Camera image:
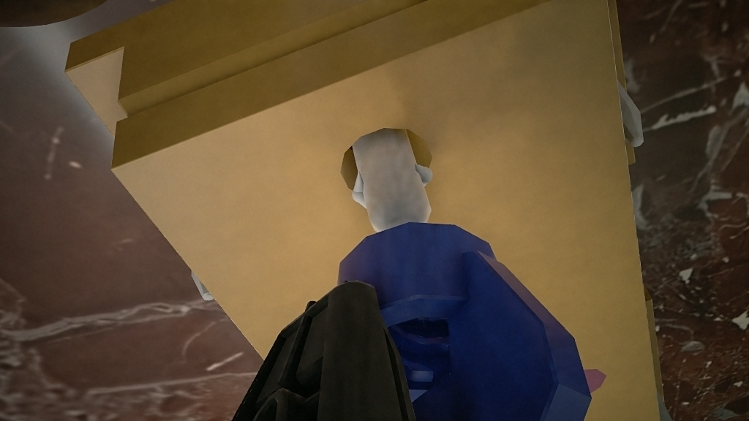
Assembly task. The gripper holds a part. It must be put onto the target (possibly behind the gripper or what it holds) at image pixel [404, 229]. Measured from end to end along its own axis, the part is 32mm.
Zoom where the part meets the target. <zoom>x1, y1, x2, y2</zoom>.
<zoom>260, 111, 570, 421</zoom>
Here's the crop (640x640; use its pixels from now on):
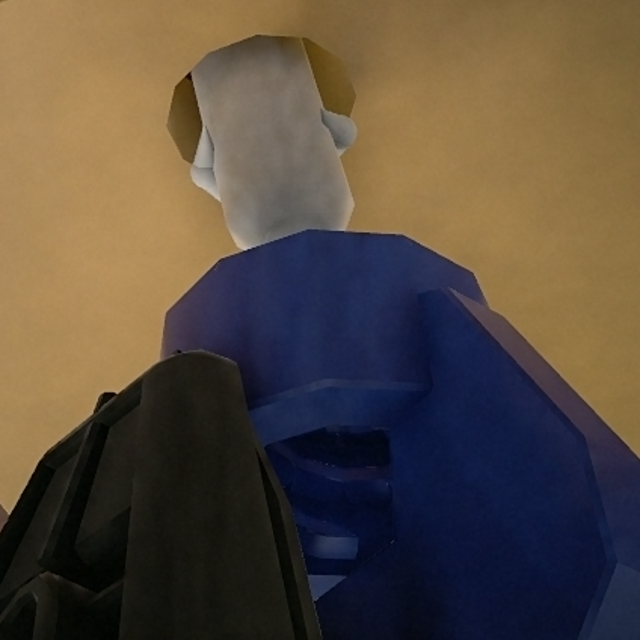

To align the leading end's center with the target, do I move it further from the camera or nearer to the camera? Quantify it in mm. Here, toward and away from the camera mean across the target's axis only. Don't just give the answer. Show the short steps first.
Leading end at (326, 345), target at (298, 244)
Gap along the axis ≈ 12.1 mm
Pushed straight on, it lands at (290, 214)
Its miss has a component of 30.4 px nearer to the camera
Scale that way ≈ 10.04 px/mm
Offset = 30.4 / 10.04 = 3.0 mm
Final answer: 3.0 mm further

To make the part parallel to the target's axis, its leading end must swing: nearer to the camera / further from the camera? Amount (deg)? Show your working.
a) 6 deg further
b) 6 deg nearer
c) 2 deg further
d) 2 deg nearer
Leading end at (326, 345)
10 mm back along its center line: (341, 472)
If it were straight, that would be at (361, 472)
The difference has a component of 3.9 px nearer to the camera
At about 9.99 px/mm, that's 3.9 / 9.99 = 0.4 mm
Its rear end leans asin(0.4 / 10) = 2° that way, so its leading end points further from the camera
Final answer: d

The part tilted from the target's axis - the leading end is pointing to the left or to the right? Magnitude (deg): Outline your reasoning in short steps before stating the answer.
Leading end at (326, 345)
10 mm back along its center line: (341, 472)
If it were straight, that would be at (361, 472)
The difference has a component of 19.7 px to the left
At about 17.02 px/mm, that's 19.7 / 17.02 = 1.2 mm
Its rear end leans asin(1.2 / 10) = 7° that way, so its leading end points to the right
Final answer: 7 deg right
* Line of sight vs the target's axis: 46 deg
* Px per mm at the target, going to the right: 14.3
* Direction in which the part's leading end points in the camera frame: [-0.04, -0.68, 0.73]
